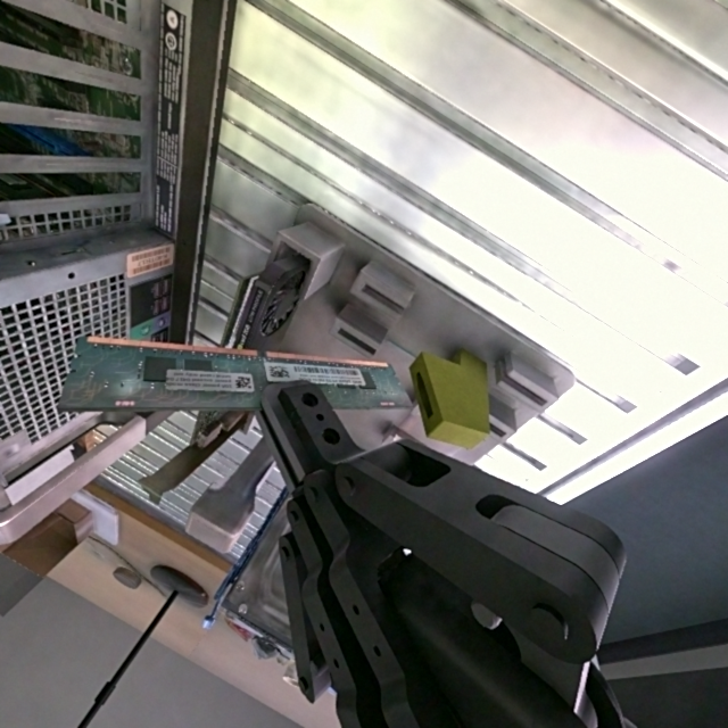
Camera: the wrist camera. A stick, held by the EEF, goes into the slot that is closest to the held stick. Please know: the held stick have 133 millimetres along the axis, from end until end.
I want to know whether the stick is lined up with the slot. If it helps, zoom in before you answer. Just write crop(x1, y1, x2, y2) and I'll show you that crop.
crop(140, 140, 490, 490)
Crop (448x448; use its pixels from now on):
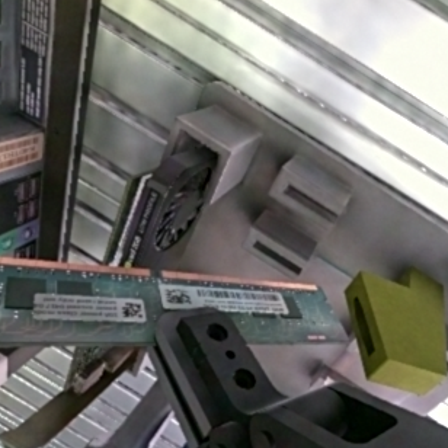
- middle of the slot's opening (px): (362, 324)
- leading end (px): (334, 313)
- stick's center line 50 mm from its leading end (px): (225, 308)
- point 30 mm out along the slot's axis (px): (302, 304)
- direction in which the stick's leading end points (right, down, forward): [0.83, 0.07, 0.55]
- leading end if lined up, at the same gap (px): (333, 314)
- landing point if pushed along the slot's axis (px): (363, 323)
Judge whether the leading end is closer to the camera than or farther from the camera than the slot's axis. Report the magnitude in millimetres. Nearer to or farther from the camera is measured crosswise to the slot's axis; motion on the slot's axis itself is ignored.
closer, 0.4 mm
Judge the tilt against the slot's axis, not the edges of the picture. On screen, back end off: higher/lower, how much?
Lower, 12°
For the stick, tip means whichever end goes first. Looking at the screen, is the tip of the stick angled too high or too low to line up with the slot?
Too high
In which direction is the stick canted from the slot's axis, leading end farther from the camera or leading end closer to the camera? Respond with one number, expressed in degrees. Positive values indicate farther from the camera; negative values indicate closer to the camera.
13
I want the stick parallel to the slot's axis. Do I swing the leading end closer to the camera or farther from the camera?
closer
